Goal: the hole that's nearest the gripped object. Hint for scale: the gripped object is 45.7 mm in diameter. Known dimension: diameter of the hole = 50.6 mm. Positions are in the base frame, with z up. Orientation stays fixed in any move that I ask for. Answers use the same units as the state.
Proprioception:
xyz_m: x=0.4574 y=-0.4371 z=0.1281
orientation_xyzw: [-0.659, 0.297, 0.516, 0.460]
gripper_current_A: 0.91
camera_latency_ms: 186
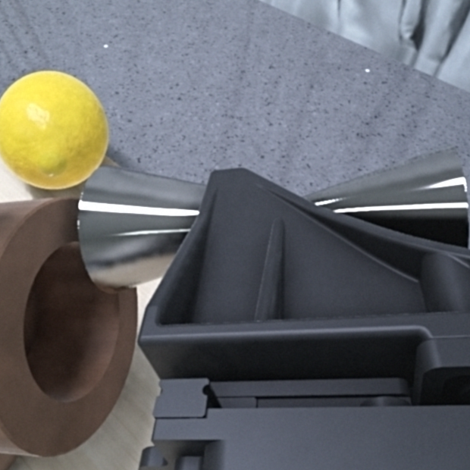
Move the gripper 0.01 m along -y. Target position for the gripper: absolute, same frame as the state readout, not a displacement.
x=0.4574 y=-0.4471 z=0.1281
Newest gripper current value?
0.91 A
